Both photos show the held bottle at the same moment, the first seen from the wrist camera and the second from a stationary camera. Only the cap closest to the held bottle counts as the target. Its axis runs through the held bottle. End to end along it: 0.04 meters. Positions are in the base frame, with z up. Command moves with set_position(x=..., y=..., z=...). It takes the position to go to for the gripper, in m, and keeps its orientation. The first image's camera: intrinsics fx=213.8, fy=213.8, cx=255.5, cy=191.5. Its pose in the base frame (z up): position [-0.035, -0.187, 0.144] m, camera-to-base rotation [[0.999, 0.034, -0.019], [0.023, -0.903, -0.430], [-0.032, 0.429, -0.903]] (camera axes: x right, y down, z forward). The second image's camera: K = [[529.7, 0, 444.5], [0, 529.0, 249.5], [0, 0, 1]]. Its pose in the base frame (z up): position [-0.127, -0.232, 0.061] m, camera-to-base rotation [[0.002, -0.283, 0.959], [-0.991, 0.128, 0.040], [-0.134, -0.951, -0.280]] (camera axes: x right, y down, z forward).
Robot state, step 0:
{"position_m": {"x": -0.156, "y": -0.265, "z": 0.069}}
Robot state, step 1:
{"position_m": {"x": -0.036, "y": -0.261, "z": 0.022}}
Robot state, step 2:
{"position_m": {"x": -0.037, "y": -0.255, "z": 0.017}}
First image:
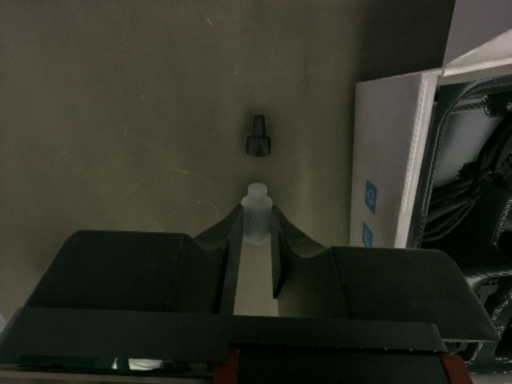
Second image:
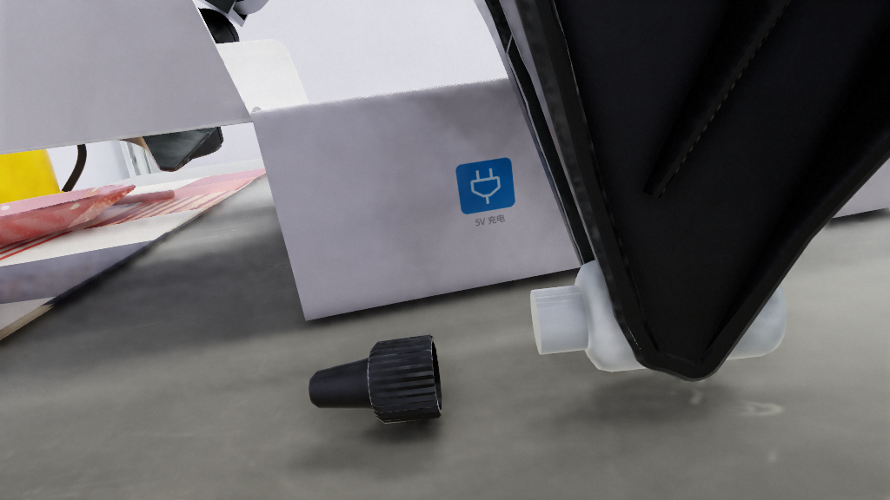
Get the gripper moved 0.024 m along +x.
set_position(x=-0.013, y=-0.255, z=0.017)
